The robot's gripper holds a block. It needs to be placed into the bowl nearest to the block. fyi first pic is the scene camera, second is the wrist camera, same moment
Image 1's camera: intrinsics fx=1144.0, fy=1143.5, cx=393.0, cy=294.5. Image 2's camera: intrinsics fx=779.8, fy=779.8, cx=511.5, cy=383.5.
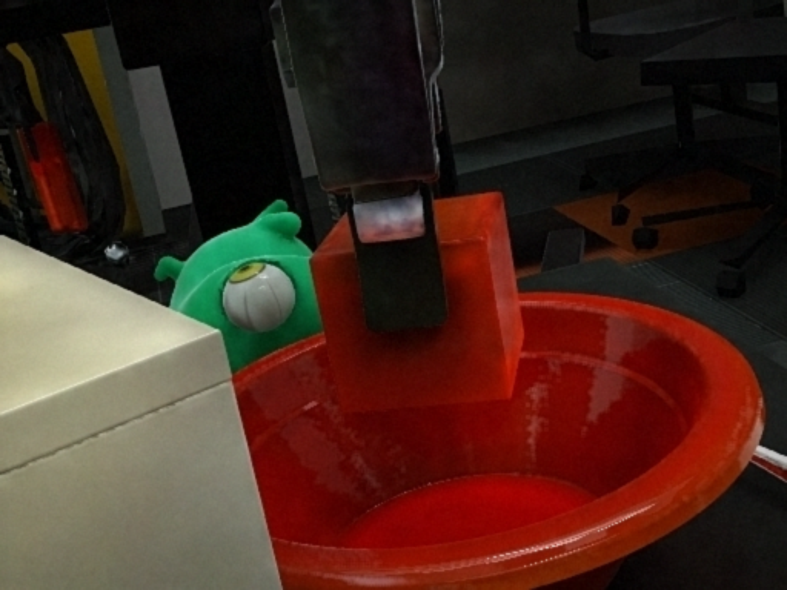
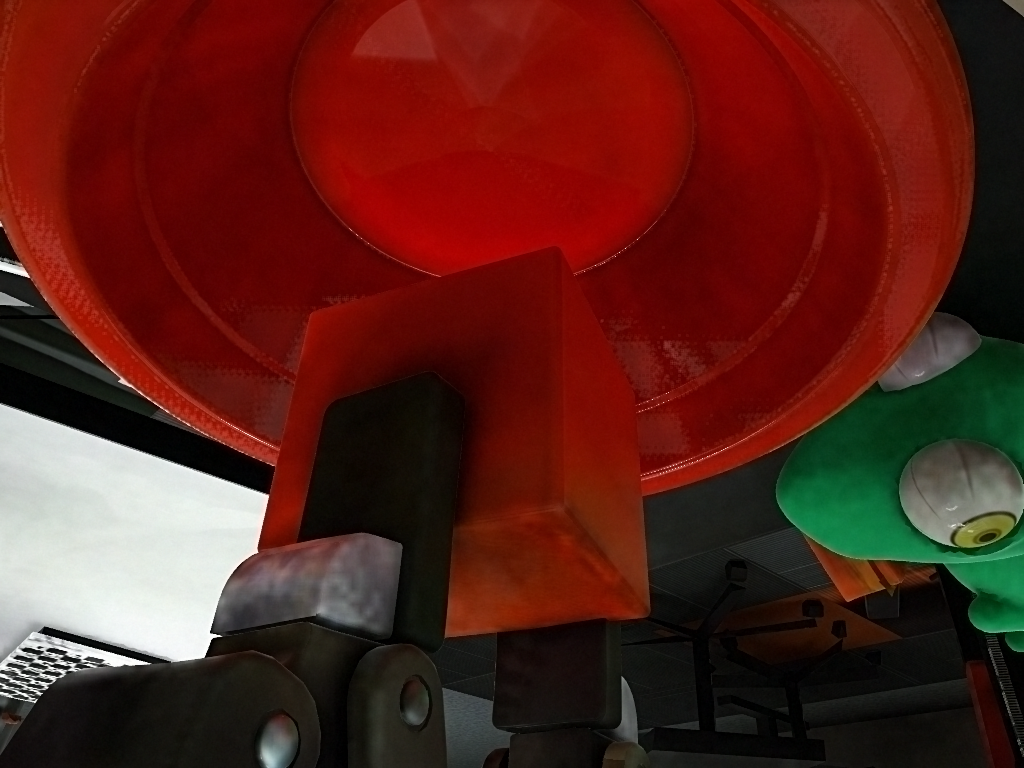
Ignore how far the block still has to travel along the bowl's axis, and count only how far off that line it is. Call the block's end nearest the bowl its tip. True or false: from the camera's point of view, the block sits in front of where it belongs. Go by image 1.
False

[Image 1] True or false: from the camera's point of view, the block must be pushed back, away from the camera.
False

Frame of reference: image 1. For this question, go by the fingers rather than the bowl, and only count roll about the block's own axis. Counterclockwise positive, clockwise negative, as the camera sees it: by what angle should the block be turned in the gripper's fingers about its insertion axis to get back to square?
8°

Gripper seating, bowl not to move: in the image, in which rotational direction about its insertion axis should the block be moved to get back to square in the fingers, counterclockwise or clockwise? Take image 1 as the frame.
Counterclockwise
